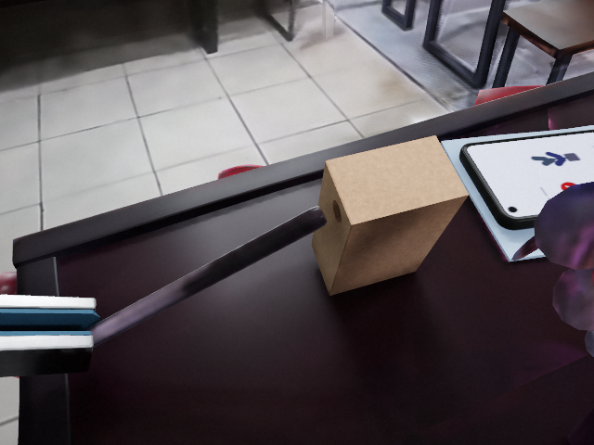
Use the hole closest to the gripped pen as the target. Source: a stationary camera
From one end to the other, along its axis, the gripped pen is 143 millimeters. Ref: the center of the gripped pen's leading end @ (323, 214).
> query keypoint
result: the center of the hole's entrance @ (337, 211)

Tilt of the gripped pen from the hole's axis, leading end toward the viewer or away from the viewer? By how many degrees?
20 deg toward

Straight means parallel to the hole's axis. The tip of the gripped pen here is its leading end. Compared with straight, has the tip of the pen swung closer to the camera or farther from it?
closer

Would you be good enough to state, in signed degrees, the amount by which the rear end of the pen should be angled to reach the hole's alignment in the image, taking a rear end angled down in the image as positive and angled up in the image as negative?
-14°

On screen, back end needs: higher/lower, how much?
Higher, 14°

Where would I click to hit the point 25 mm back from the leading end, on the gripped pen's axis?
(269, 243)

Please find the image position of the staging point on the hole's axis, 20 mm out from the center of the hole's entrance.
(289, 224)

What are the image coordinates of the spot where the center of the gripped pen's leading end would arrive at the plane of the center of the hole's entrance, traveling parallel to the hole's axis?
(337, 210)

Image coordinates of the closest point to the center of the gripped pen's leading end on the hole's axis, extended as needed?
(323, 215)

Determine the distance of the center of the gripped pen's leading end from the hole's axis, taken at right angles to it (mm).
0.7
